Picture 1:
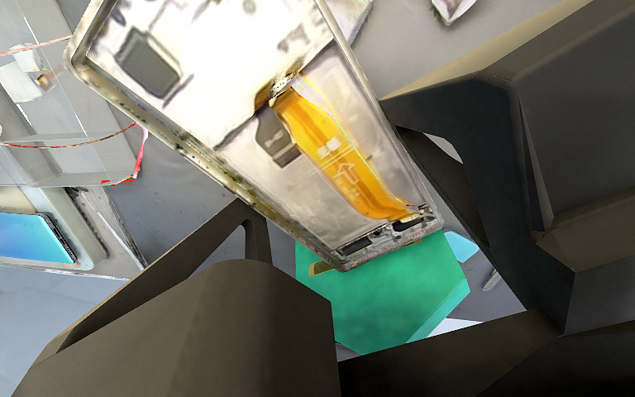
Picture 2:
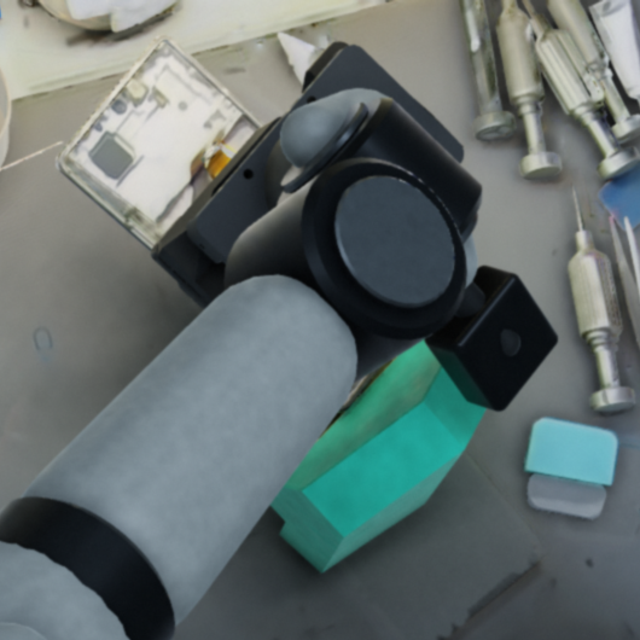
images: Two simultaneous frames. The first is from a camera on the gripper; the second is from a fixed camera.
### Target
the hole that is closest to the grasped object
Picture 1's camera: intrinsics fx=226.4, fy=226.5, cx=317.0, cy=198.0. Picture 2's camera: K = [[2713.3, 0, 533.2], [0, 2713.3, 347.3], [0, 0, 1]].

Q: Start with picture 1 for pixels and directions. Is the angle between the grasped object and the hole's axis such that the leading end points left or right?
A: Right

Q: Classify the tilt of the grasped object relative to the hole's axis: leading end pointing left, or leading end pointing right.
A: Right

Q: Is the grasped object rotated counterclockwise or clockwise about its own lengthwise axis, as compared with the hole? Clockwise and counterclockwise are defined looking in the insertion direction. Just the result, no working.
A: Counterclockwise

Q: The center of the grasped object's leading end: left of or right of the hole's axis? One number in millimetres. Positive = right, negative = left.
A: 21.4

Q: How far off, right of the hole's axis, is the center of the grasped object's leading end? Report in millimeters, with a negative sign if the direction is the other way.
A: 21.4

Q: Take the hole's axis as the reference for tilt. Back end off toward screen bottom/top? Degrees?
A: Toward screen top, 8°

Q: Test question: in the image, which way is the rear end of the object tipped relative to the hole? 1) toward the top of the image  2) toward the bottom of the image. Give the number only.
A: 1

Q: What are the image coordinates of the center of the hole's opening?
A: (358, 254)

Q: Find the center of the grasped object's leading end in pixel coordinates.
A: (388, 249)

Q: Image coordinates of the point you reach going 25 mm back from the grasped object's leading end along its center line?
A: (369, 229)

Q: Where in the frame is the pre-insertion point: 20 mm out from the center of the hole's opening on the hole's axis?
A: (346, 243)

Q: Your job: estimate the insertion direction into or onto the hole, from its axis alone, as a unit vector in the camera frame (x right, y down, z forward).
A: [0.53, 0.52, 0.68]

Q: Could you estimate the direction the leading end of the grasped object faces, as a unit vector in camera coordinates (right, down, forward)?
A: [0.60, 0.59, 0.54]

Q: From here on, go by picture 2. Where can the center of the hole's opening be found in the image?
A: (358, 391)

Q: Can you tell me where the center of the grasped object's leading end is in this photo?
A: (391, 352)

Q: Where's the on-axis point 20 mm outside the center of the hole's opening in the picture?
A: (329, 358)

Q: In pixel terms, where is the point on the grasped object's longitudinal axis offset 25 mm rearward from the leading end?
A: (348, 314)

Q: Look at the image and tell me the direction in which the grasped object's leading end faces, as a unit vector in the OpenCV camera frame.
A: [0.72, 0.65, 0.24]

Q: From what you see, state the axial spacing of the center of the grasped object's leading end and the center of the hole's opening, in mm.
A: 2.8

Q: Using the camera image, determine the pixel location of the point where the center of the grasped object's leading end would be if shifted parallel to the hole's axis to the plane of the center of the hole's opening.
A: (395, 357)

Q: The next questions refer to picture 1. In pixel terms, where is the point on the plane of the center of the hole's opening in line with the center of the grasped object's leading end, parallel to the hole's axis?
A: (389, 250)
